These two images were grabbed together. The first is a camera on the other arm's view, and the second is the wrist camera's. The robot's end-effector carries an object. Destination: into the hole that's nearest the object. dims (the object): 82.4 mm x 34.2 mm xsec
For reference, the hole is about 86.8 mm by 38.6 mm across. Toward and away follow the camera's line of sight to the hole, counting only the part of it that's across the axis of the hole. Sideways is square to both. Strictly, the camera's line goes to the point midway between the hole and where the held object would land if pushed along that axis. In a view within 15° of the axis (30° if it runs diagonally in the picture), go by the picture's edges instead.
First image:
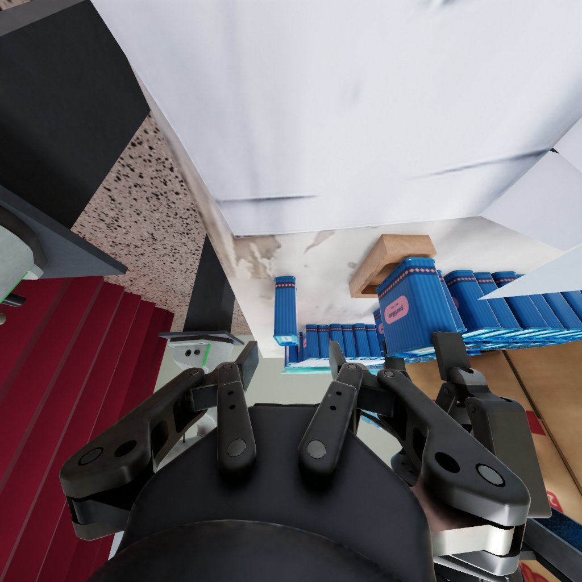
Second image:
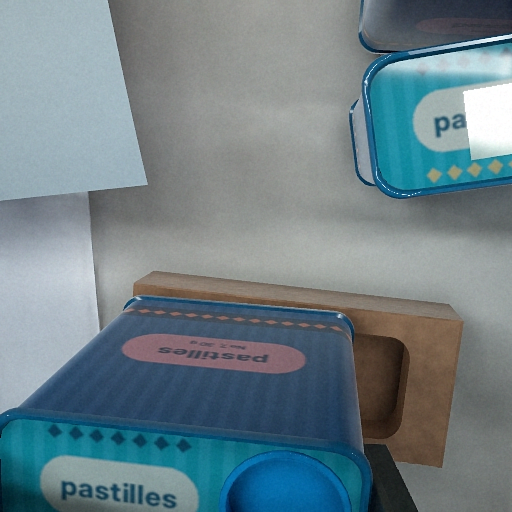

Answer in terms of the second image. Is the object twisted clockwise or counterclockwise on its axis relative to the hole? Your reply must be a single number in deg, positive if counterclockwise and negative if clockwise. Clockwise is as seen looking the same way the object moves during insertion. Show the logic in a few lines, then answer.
Across its leading end, its midline runs from (124, 337) to (351, 358)
Matched to the hole, that would run from (124, 334) to (351, 362)
So it's rolled about 2° counterclockwise
Answer: 2

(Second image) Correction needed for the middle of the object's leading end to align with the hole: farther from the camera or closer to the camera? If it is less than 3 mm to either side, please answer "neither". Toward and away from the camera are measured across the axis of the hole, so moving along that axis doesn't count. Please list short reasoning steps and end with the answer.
The second image: leading end at (235, 347), hole at (285, 376)
The first image: leading end at (400, 276), hole at (385, 280)
Let g be the gap along the axis, d the offset away from the second image's camera, and s the offset to the right in the second image
s ≈ -20.1 mm
In the second image it looks -6.0 mm out along the axis: 0.34 g + 0.93 d + 0.12 s = -6.0
In the first image it looks -0.2 mm out along the axis: 0.9 g - 0.31 d + 0.3 s = -0.2
Solving: g = 4.6 mm, d = -5.5 mm
Answer: Farther

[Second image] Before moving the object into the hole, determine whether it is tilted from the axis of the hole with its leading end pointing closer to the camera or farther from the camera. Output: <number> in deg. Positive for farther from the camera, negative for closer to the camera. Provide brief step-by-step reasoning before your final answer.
Leading end at (235, 347)
50 mm back along its center line: (209, 411)
If it were straight, that would be at (209, 400)
The difference has a component of 10.5 px farther from the camera
At about 3.37 px/mm, that's 10.5 / 3.37 = 3.1 mm
Its back end leans asin(3.1 / 50) = 4° that way, so its leading end points closer to the camera
Answer: -4

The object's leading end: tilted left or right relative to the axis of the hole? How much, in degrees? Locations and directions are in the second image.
Left, 1 deg

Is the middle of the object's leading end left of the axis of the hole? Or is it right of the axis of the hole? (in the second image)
Left

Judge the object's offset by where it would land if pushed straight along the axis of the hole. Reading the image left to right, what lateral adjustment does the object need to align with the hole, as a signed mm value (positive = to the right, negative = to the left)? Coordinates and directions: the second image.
+20.1 mm

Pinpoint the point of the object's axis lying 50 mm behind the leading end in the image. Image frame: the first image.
(409, 314)

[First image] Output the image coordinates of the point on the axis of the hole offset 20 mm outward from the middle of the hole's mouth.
(388, 294)

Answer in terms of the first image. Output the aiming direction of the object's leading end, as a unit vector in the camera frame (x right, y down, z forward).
[0.05, -0.90, 0.43]

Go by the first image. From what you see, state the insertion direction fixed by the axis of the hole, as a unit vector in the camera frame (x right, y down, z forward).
[-0.02, -0.90, 0.44]

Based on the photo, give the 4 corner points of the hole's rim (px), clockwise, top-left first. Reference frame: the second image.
(172, 311), (412, 339), (398, 442), (165, 410)

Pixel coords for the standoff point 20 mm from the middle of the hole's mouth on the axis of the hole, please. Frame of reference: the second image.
(281, 396)

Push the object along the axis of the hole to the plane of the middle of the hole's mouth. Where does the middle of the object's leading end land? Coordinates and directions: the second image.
(237, 344)

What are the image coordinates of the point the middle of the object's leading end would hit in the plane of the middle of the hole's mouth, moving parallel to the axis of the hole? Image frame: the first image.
(399, 273)
